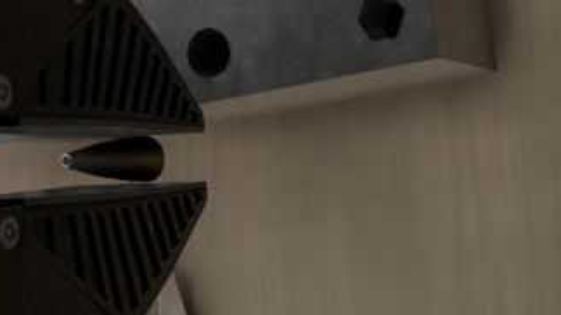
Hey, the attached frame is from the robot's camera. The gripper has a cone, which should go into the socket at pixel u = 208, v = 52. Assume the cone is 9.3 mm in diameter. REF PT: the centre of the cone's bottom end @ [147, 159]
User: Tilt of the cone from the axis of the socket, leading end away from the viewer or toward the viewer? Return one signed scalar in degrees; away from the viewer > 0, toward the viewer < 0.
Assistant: -5

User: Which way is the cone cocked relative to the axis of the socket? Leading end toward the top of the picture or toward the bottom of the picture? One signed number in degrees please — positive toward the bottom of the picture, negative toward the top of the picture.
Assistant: -1

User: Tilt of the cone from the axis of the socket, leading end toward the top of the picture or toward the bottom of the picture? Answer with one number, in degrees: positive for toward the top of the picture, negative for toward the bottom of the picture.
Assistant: 1

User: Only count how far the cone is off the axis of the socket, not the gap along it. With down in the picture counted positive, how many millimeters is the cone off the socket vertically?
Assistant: 23.3 mm

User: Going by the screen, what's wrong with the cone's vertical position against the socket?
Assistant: It's low

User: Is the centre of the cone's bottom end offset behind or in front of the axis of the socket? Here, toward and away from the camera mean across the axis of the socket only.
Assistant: Behind
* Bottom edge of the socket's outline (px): [206, 78]
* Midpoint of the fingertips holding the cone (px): [138, 159]
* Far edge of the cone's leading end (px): [130, 157]
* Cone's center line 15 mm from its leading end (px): [88, 160]
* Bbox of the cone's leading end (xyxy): [130, 136, 164, 181]
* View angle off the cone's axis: 45°
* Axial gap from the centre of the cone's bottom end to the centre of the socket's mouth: 15.4 mm
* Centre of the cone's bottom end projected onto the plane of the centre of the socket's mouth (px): [195, 159]
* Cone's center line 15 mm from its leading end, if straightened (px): [93, 159]
